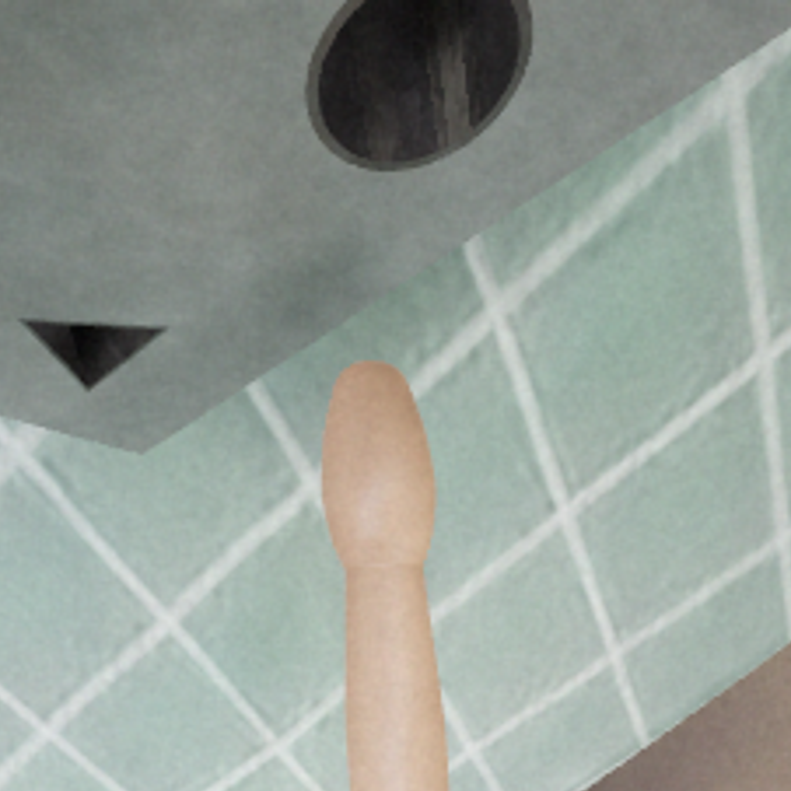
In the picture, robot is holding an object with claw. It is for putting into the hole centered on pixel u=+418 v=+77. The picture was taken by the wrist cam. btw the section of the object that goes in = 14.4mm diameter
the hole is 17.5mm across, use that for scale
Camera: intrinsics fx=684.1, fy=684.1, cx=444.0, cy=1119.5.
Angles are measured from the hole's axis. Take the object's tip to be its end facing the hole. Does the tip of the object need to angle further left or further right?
Further left
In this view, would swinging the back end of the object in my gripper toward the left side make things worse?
Yes
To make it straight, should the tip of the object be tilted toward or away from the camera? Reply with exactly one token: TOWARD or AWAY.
AWAY
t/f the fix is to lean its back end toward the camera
true
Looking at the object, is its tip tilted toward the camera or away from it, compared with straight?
toward
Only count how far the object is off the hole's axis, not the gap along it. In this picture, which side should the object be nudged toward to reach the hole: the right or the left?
It should be nudged toward the right.
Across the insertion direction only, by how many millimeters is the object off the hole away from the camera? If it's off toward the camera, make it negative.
+18.2 mm
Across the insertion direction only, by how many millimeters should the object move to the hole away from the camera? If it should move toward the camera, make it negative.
-18.2 mm
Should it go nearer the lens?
Yes
